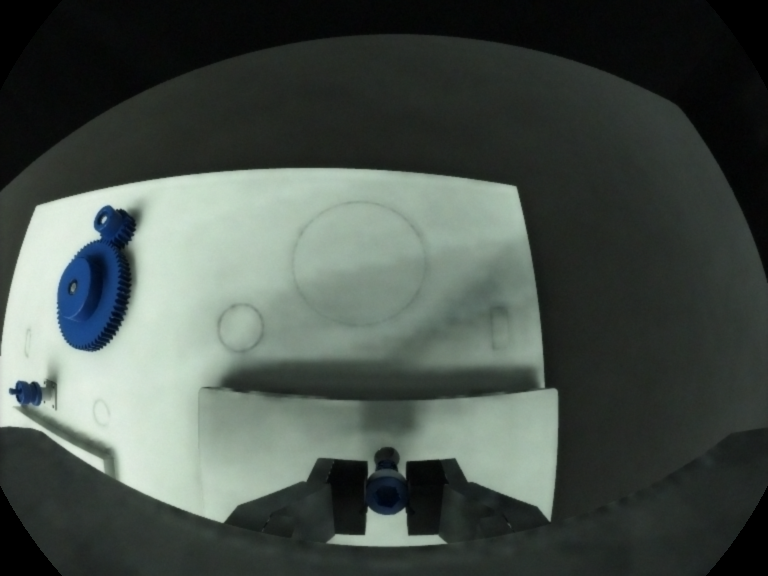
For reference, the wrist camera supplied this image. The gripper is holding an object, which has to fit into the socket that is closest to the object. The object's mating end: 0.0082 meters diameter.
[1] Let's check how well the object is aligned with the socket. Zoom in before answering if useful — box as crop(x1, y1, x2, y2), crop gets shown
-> crop(310, 440, 410, 540)
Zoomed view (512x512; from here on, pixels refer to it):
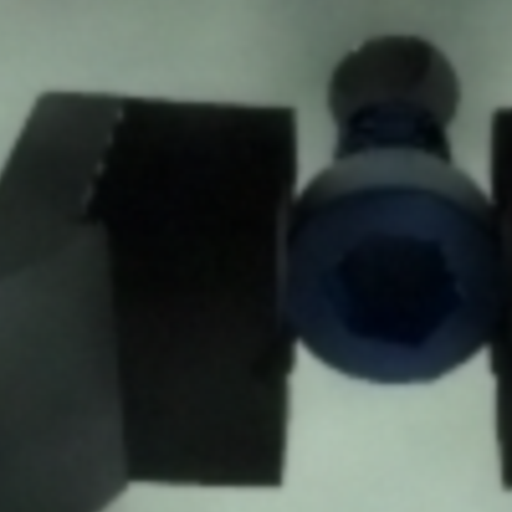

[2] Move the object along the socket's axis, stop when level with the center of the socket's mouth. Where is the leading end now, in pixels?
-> (391,146)

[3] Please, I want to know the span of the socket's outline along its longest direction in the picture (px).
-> 126

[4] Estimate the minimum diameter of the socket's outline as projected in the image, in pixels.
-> 114

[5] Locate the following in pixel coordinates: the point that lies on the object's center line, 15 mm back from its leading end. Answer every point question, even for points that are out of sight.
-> (390,214)

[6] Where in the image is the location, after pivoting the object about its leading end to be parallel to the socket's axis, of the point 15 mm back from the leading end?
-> (417,217)

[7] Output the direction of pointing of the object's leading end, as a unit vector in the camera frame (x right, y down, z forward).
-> [0.02, 0.31, 0.95]

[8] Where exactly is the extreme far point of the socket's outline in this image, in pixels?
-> (414,149)

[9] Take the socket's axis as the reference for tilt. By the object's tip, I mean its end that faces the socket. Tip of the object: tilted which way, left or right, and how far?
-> 6° to the right

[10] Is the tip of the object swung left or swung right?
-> It's swung right.

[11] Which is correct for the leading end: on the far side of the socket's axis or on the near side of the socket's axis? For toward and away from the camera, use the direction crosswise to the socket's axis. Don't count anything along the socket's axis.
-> far side

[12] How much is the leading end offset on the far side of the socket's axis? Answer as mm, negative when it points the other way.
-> 3.8

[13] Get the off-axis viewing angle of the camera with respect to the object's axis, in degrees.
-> 17

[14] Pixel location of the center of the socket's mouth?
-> (394,95)

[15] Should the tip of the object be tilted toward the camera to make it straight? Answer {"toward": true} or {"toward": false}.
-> {"toward": true}

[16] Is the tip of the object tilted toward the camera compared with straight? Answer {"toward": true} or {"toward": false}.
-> {"toward": false}

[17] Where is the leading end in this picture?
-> (392,148)

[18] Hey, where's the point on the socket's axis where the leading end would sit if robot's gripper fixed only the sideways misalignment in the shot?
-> (395,97)

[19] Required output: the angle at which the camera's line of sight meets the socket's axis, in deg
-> 17
